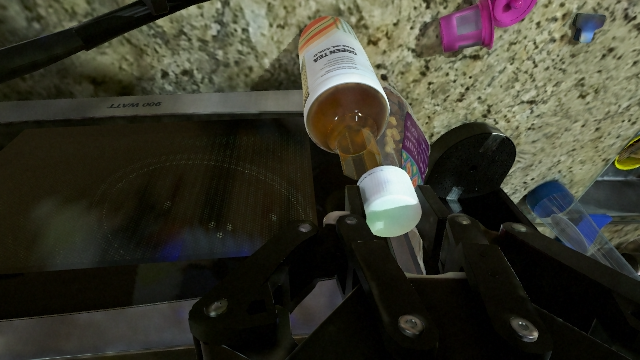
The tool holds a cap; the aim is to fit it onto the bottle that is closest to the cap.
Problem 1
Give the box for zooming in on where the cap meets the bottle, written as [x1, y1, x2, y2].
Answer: [290, 110, 430, 250]
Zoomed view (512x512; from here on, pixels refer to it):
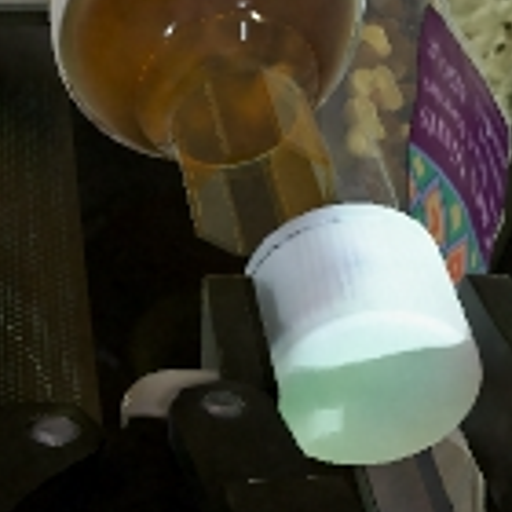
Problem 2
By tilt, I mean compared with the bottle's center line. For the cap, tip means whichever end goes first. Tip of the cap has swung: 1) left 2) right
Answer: 2
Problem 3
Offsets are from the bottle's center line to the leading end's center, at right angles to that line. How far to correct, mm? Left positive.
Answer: 7.7 mm
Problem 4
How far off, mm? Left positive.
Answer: -7.7 mm
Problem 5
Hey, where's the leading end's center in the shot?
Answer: (340, 282)
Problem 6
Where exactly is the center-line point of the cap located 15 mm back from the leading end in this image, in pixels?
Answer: (354, 351)
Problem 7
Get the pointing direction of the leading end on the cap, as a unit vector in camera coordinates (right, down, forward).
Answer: [0.03, -0.64, 0.77]
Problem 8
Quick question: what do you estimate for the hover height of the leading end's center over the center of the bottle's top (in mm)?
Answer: 22.2 mm
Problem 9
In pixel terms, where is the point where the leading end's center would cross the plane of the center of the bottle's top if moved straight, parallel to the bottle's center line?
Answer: (308, 191)
